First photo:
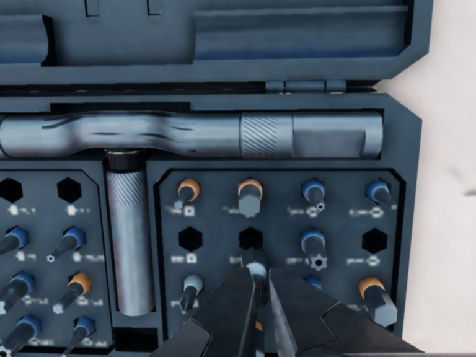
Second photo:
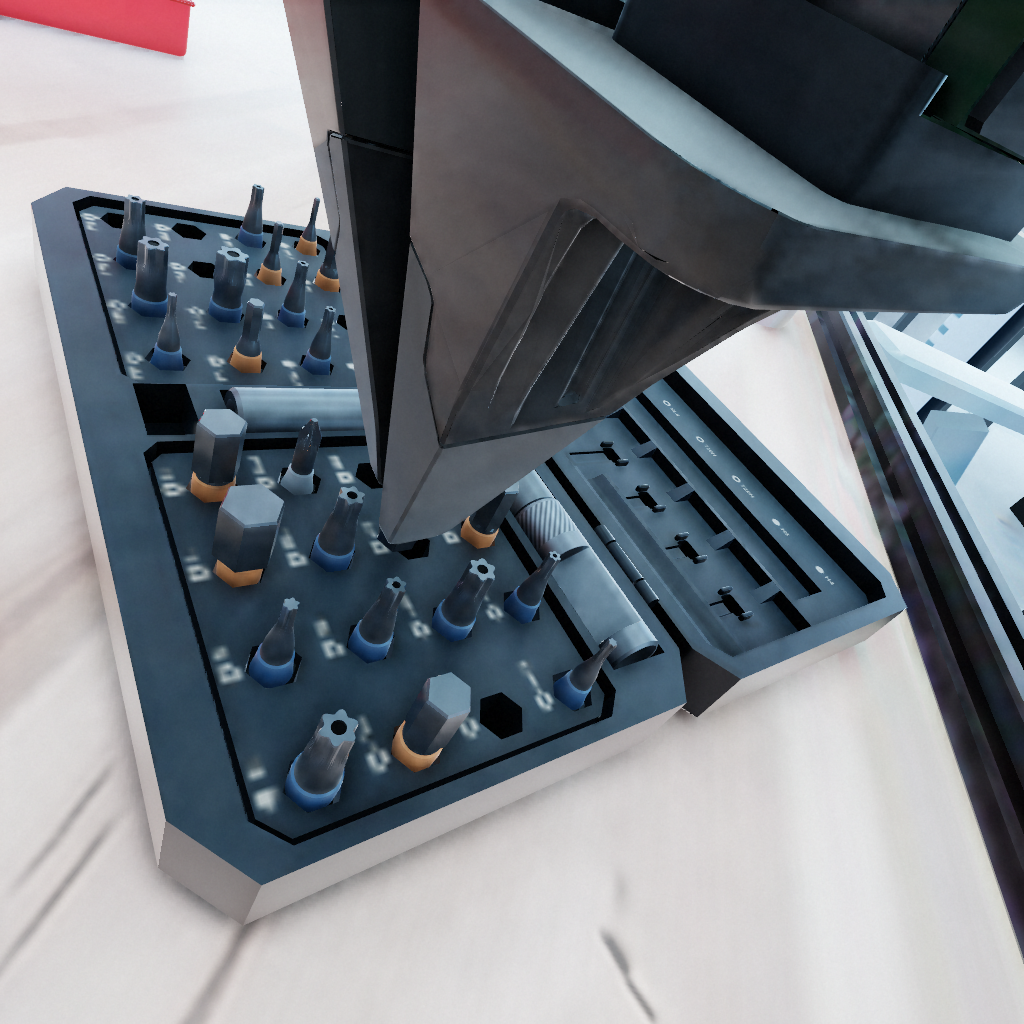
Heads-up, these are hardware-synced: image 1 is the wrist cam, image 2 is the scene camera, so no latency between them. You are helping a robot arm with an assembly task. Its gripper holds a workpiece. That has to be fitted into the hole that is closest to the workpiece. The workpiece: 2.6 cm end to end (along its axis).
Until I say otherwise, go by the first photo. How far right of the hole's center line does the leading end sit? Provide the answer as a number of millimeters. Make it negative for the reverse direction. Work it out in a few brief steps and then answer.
Leading end at (252, 257), hole at (250, 239)
Gap along the axis ≈ 2.8 mm
Pushed straight in, it lands at (252, 253)
Its miss has a component of 2.3 px right
Scale that way ≈ 3.38 px/mm
Offset = 2.3 / 3.38 = 0.7 mm
=> 0.7
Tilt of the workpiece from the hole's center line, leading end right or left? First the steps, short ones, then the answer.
Leading end at (252, 257)
20 mm back along its center line: (258, 293)
If it were straight, that would be at (249, 292)
The difference has a component of 8.5 px right
At about 4.13 px/mm, that's 8.5 / 4.13 = 2.1 mm
Its back end leans asin(2.1 / 20) = 6° that way, so its leading end points left
=> left
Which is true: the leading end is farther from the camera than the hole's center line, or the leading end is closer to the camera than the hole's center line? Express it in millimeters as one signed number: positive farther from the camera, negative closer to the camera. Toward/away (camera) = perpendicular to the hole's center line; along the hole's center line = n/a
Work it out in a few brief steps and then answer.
The first photo: leading end at (252, 257), hole at (250, 239)
The second photo: leading end at (394, 537), hole at (410, 543)
Let g be the gap along the axis, d the offset away from the first photo's camera, and s the offset to the right in the first photo
s ≈ 0.7 mm
In the first photo it looks 5.1 mm out along the axis: 0.38 g + 0.92 d - 0.01 s = 5.1
In the second photo it looks -0.2 mm out along the axis: 0.71 g - 0.43 d - 0.56 s = -0.2
Solving: g = 2.9 mm, d = 4.4 mm
=> 4.4
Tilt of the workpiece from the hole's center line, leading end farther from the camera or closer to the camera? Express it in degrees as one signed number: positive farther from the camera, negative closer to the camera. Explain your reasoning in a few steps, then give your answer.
If it were straight, the workpiece would be seen about 25° from end-on
It's seen about 26° from end-on
Its back end leans 26 - 25 = 1° farther from the camera, so its leading end points closer to the camera
=> -1
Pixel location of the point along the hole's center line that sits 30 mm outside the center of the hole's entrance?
(246, 291)
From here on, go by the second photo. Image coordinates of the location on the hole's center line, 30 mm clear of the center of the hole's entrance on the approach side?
(467, 417)
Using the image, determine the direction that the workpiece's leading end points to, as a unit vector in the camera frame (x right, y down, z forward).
[-0.43, 0.60, 0.67]
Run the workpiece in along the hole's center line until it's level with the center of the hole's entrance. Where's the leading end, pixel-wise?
(390, 548)
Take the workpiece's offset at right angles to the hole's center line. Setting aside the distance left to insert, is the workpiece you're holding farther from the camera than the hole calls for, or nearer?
Nearer
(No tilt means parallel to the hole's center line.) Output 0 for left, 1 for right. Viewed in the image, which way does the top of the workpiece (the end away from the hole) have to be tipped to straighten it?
0
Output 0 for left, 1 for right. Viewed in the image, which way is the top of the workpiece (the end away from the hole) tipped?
1
